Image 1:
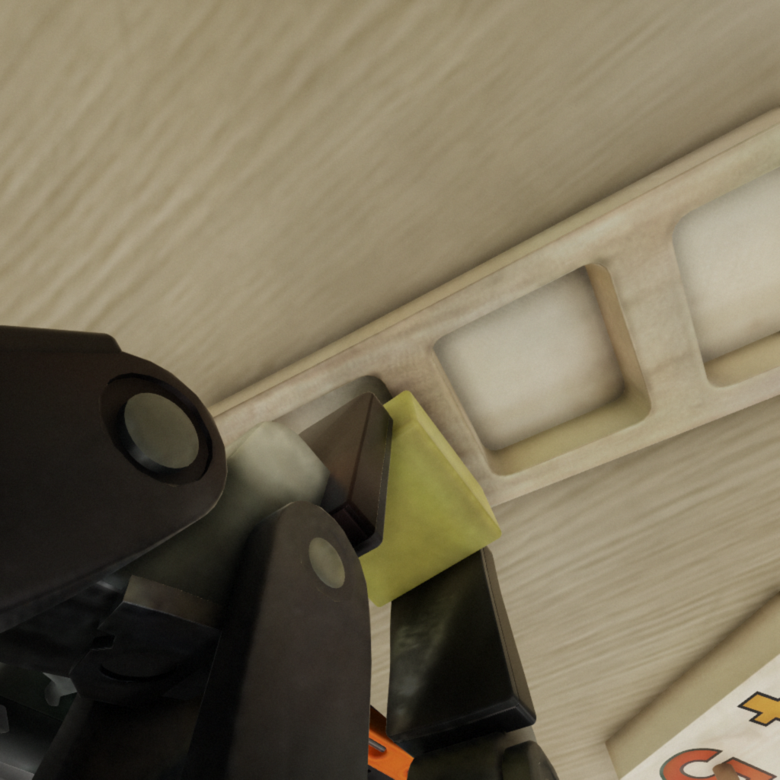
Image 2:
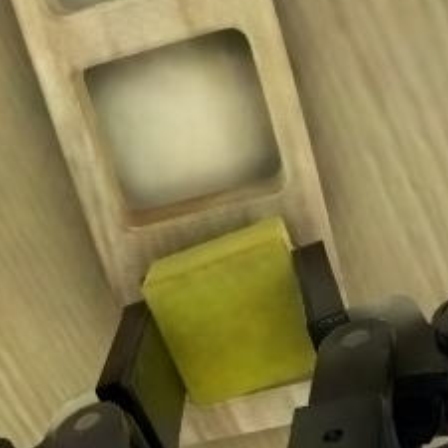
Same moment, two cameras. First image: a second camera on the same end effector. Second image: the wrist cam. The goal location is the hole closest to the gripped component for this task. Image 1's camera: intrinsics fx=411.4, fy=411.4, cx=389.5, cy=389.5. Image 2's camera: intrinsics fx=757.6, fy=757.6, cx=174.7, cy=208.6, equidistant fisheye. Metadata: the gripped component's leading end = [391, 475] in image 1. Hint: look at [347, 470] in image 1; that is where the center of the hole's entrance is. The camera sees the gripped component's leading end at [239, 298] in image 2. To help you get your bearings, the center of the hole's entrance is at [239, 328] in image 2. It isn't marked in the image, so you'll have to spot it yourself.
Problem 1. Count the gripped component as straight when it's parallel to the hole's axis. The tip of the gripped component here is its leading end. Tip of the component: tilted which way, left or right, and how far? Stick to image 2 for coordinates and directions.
3° to the right
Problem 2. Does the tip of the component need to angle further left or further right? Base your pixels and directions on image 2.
Further left
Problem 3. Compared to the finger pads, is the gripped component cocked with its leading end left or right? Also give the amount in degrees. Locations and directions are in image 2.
0 deg
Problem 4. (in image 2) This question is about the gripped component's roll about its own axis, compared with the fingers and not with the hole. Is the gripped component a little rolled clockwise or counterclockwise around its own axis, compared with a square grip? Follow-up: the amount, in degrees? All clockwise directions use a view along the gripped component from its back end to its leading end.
counterclockwise, 1 deg
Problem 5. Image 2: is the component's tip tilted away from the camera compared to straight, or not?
yes
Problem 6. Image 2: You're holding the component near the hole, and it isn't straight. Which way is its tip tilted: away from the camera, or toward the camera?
away
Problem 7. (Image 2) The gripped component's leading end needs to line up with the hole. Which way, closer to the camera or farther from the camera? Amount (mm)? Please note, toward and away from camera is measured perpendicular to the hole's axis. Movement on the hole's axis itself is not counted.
farther, 11.4 mm
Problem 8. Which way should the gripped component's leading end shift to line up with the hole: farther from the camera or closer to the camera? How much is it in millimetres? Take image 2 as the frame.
farther, 11.4 mm
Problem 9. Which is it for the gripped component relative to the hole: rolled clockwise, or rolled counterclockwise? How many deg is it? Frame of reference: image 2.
counterclockwise, 7 deg
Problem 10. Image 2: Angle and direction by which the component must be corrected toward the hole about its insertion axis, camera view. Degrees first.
7° clockwise
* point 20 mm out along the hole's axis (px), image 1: [334, 527]
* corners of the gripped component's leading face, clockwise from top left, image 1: [295, 463], [407, 386], [482, 488], [377, 552]
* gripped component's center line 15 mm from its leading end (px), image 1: [394, 516]
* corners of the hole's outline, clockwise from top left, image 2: [137, 277], [303, 237], [335, 375], [182, 408]
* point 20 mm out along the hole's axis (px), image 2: [241, 373]
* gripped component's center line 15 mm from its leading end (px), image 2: [237, 324]
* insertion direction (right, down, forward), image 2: [0.06, -0.35, 0.94]
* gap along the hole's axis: 6.0 mm
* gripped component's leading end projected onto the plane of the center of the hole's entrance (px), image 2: [239, 286]
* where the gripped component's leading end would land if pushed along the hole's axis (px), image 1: [391, 461]
